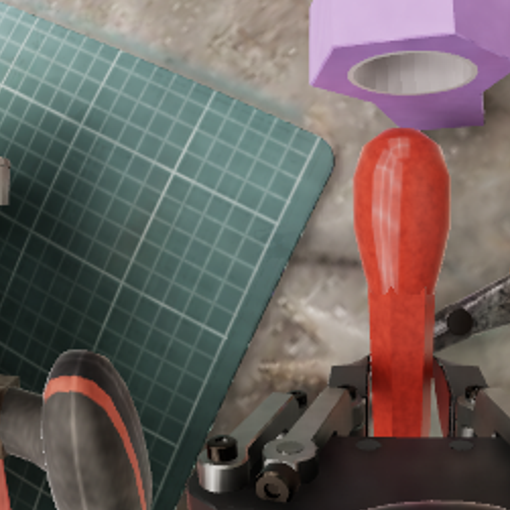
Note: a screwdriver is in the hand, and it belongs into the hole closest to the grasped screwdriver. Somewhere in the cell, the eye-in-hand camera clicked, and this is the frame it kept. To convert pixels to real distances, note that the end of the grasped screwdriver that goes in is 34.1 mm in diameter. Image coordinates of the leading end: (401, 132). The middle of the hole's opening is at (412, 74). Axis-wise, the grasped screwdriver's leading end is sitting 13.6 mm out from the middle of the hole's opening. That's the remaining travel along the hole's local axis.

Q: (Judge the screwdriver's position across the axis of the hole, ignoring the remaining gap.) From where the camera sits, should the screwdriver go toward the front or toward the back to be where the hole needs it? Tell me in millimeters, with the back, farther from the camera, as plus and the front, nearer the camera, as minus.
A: -23.1 mm

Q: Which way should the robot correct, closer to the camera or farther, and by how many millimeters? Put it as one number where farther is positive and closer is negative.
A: -23.1 mm

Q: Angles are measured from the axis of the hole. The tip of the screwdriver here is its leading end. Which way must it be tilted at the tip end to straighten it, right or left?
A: left

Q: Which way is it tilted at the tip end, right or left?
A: right
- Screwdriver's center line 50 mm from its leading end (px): (402, 272)
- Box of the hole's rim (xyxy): [353, 52, 472, 93]
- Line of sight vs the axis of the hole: 70°
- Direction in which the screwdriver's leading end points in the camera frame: [0.00, -1.00, 0.04]
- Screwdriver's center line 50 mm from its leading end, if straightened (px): (406, 272)
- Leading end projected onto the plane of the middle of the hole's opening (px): (400, 96)
